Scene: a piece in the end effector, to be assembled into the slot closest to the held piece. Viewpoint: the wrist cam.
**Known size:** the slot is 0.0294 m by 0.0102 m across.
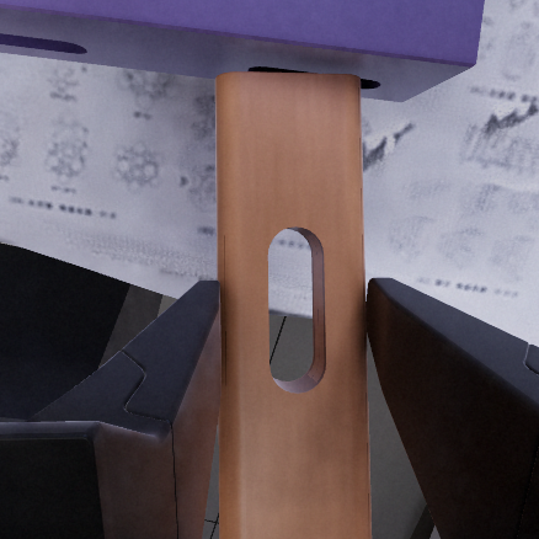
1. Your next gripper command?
Tilt the piece's rear end 8° left and 5° to the far side, pivoting on its leading end. Twist it 4° counterclockwise, as seen from its rear end. Move the piece 5.3 mm right and 13.9 mm to the far side. Then slide it straight in.
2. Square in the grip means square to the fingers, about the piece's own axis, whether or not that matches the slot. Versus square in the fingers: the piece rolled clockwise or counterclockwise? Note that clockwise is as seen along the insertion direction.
clockwise
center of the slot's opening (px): (313,78)
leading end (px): (287,80)
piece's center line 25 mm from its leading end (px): (289,206)
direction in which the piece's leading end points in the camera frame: [-0.01, -1.00, 0.06]
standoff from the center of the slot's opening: 4.0 mm
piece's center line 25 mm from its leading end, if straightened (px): (272,205)
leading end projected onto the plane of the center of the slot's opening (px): (290,59)
